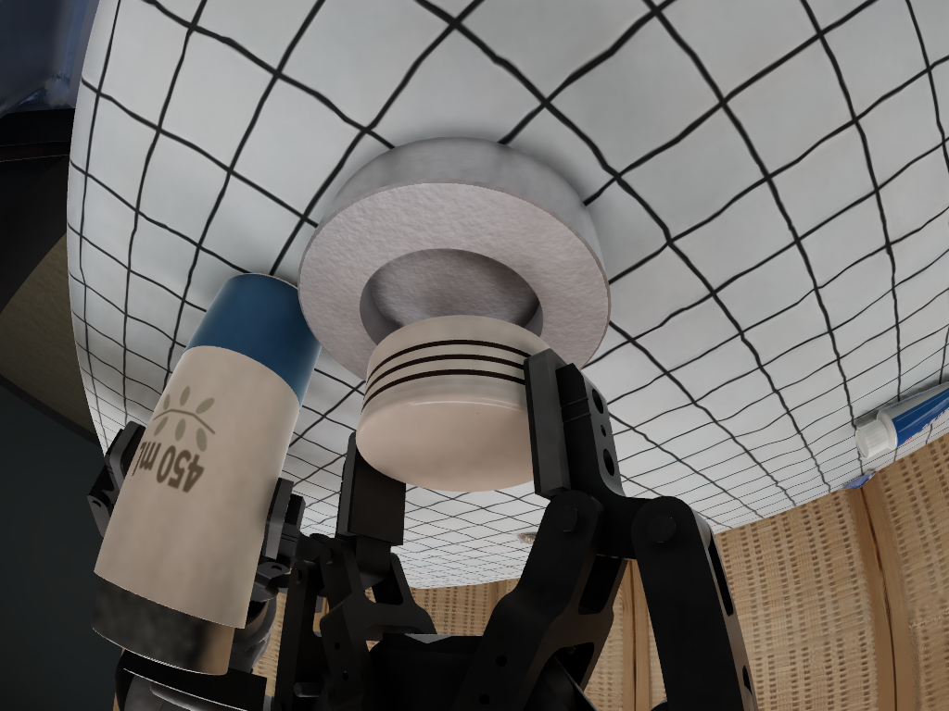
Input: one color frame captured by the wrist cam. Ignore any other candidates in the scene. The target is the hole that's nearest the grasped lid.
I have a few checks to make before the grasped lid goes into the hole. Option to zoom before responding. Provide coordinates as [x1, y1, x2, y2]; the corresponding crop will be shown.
[250, 160, 700, 610]
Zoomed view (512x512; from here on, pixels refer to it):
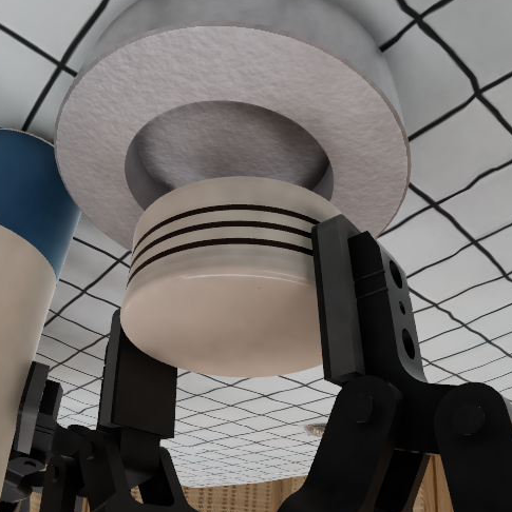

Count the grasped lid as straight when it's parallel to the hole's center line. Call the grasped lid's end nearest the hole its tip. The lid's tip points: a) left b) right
a

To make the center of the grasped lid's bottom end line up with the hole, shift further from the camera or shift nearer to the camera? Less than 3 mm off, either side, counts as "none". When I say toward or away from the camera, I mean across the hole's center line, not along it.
none

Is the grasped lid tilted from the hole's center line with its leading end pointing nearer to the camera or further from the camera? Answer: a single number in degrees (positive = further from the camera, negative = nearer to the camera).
0
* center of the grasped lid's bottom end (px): (243, 252)
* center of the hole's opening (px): (227, 185)
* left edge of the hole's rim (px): (124, 173)
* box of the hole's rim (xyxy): [124, 100, 333, 247]
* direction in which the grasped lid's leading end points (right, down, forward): [0.00, -0.78, 0.62]

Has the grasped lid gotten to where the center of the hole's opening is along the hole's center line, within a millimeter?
no
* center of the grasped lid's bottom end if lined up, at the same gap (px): (218, 249)
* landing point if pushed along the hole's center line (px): (249, 188)
